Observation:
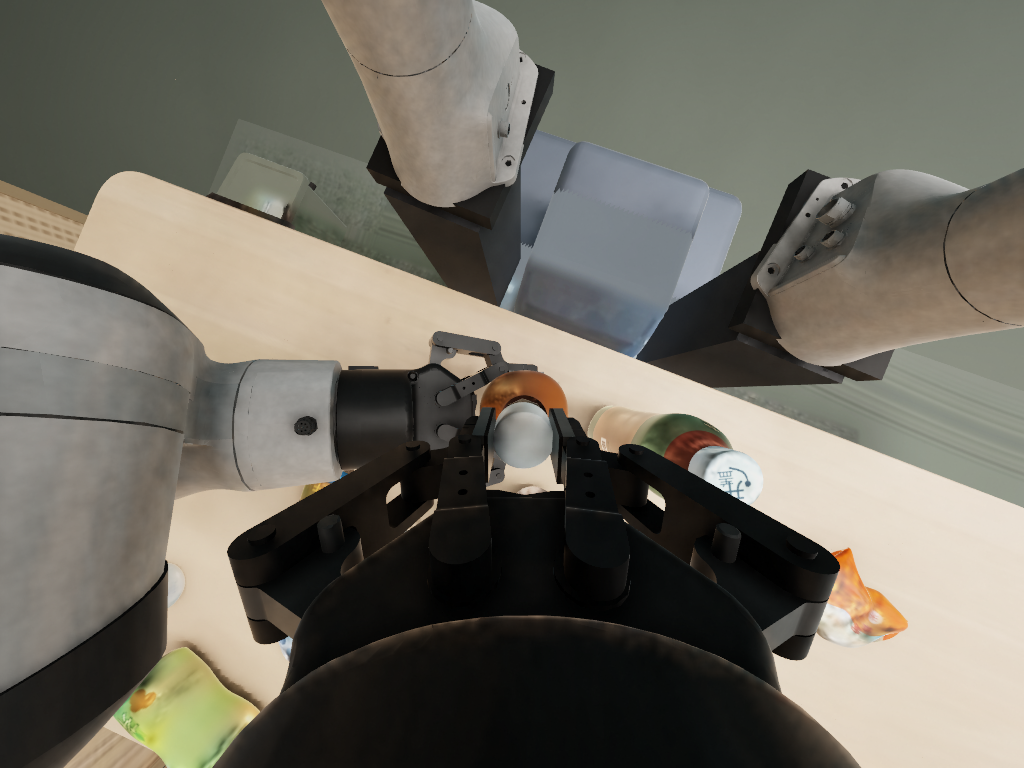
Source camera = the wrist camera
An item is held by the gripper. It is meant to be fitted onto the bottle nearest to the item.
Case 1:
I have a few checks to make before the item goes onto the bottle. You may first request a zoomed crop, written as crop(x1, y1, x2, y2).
crop(470, 380, 570, 480)
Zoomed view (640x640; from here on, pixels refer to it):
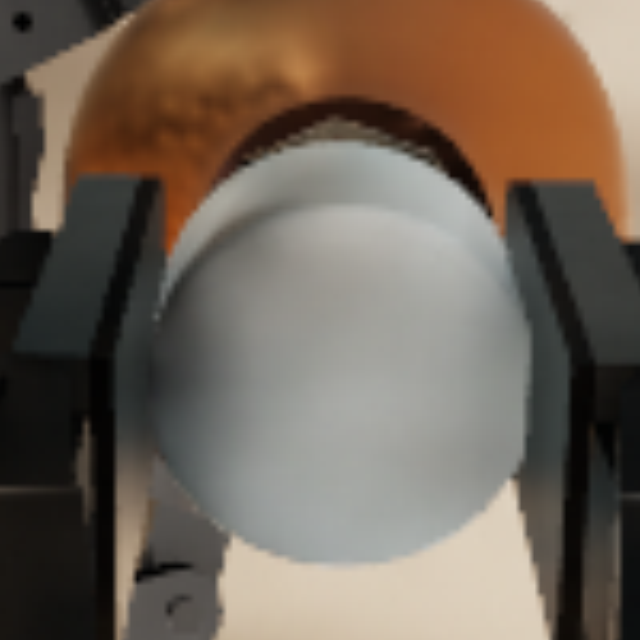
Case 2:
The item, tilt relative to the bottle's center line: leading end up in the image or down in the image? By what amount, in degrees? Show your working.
Leading end at (338, 307)
10 mm back along its center line: (340, 356)
If it were straight, that would be at (339, 322)
The difference has a component of 35.1 px down in the image
At about 12.85 px/mm, that's 35.1 / 12.85 = 2.7 mm
Its tail end leans asin(2.7 / 10) = 16° that way, so its leading end points up in the image
Final answer: 16 deg up
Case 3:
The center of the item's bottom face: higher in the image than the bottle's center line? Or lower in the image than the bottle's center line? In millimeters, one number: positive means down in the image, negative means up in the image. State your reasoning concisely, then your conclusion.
Leading end at (338, 307), bottle at (342, 260)
Gap along the axis ≈ 5.9 mm
Pushed straight on, it lands at (338, 299)
Its miss has a component of 39.0 px down in the image
Scale that way ≈ 11.61 px/mm
Offset = 39.0 / 11.61 = 3.4 mm
Final answer: 3.4
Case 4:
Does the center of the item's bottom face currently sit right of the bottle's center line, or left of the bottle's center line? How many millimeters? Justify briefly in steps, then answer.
Leading end at (338, 307), bottle at (342, 260)
Gap along the axis ≈ 5.9 mm
Pushed straight on, it lands at (338, 299)
Its miss has a component of 3.9 px left
Scale that way ≈ 11.57 px/mm
Offset = 3.9 / 11.57 = 0.3 mm
Final answer: 0.3 mm left
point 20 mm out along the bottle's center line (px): (344, 284)
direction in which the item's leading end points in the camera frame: [0.02, -0.24, 0.97]
